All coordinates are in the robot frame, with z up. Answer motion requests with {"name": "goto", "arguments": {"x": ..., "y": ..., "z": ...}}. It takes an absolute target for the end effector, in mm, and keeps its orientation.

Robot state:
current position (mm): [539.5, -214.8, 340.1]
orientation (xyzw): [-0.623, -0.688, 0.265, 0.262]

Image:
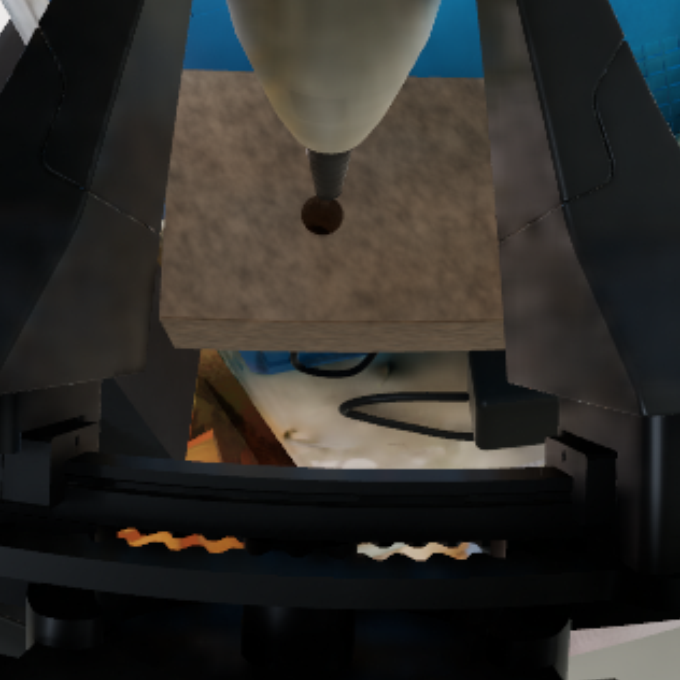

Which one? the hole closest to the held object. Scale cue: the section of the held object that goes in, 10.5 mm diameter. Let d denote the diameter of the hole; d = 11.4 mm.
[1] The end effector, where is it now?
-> [539.5, -214.8, 340.1]
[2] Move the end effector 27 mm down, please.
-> {"name": "goto", "arguments": {"x": 539.5, "y": -214.8, "z": 313.1}}
